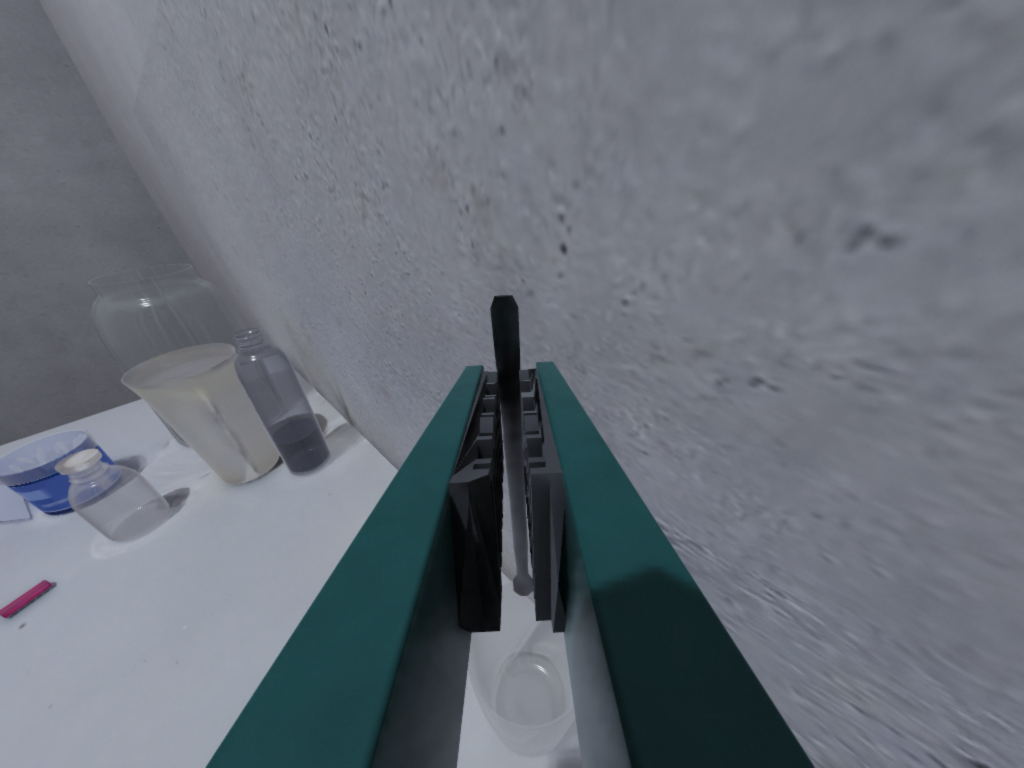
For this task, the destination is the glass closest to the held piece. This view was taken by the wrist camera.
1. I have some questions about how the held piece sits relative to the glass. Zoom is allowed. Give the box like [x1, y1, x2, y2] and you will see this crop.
[340, 478, 630, 768]
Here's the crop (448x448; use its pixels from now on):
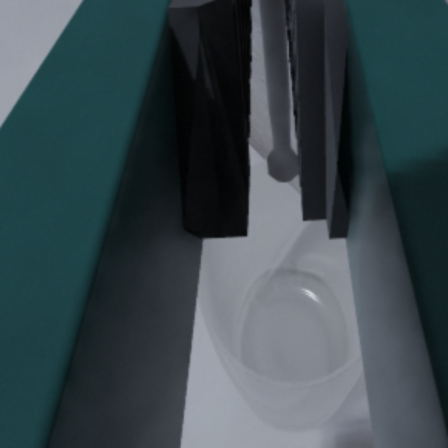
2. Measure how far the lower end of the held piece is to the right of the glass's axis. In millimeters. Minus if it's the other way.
-1
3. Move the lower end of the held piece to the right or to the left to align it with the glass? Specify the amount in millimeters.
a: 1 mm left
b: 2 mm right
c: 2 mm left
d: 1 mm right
d
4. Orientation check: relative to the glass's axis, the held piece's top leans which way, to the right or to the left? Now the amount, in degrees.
0°
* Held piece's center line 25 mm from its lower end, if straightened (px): (281, 132)
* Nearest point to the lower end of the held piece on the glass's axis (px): (286, 160)
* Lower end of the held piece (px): (284, 180)
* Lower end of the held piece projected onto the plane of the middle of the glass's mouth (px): (289, 272)
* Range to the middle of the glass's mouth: 23.4 cm
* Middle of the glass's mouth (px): (290, 253)
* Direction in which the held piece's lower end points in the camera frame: [0.05, 0.82, 0.57]
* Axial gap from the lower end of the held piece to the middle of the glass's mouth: 64 mm
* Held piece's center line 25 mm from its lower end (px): (281, 135)
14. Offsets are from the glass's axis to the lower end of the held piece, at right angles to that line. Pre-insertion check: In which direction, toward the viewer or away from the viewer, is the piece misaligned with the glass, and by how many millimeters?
Toward the viewer, 6 mm
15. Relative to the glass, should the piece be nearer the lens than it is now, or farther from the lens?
Farther
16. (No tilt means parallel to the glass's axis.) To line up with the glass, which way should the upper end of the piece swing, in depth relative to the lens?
Away from the lens
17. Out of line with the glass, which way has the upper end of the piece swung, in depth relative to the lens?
Toward the lens
